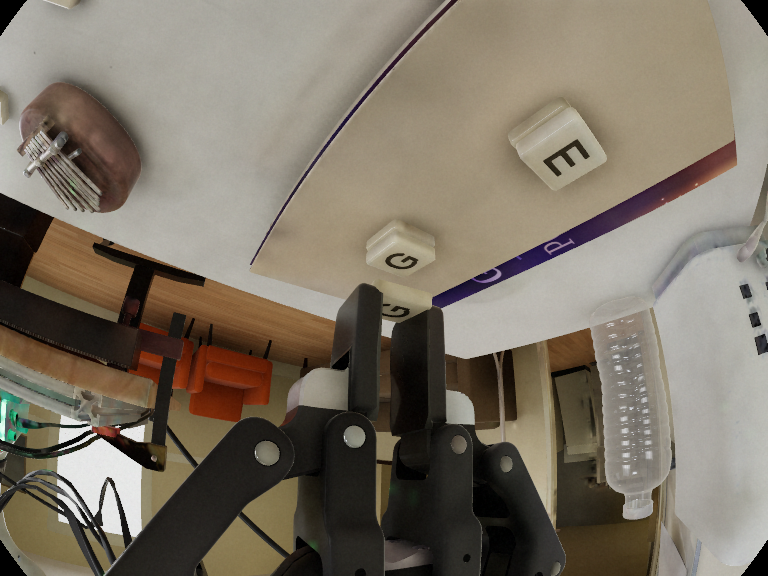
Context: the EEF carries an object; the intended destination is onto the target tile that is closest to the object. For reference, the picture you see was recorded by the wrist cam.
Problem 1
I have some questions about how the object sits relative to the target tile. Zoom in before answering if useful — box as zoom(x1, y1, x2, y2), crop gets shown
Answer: zoom(320, 160, 470, 310)
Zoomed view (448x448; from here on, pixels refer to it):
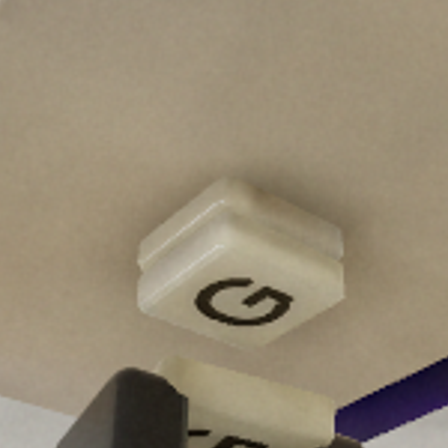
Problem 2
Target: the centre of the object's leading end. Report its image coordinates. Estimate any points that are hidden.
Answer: (220, 409)
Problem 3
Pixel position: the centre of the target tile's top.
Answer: (240, 305)
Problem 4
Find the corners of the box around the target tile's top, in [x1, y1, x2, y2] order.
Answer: [131, 243, 352, 356]
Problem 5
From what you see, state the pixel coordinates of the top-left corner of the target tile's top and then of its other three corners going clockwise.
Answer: (131, 312), (226, 243), (352, 299), (251, 356)
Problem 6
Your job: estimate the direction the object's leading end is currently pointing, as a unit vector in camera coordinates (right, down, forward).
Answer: [0.11, -0.89, 0.43]
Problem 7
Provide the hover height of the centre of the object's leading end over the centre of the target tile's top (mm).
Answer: 17.0 mm
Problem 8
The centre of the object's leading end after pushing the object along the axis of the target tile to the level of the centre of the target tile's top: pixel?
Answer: (221, 276)
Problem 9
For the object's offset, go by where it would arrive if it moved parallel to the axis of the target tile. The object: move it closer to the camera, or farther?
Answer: Farther
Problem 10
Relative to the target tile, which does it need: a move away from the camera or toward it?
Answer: away
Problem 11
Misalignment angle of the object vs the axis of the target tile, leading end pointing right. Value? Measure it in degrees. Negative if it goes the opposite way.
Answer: +5
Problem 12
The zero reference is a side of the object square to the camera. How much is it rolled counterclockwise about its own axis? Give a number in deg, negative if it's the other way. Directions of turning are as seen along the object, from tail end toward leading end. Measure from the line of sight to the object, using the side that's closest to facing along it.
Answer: -20
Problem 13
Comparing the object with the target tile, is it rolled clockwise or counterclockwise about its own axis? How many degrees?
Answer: Counterclockwise, 15°
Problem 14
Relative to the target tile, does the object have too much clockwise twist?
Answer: No.
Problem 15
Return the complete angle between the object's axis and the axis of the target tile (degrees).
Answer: 5°
